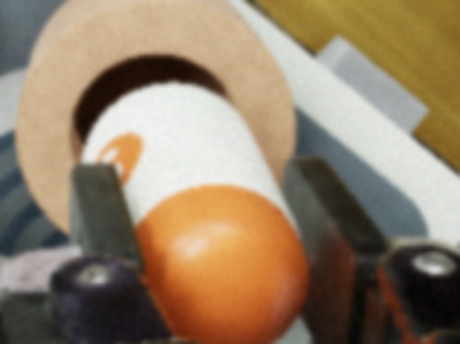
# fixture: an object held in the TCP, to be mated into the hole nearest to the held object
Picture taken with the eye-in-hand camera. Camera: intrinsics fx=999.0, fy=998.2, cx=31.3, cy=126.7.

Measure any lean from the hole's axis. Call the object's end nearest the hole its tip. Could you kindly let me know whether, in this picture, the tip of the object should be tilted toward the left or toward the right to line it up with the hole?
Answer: The tip should be tilted toward the right.
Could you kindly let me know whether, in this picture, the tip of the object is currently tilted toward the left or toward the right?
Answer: The tip is tilted toward the left.
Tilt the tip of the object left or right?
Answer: Right
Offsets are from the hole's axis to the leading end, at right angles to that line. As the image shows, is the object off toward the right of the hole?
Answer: Yes
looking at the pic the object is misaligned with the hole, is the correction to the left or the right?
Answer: to the left
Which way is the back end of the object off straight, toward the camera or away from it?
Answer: Away from the camera, by 3°.
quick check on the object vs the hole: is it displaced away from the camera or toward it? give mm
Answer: away from the camera, 3.2 mm
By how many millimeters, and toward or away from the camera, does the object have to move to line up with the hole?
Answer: 3.2 mm toward the camera.
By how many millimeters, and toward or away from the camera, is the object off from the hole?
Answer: 3.2 mm away from the camera.
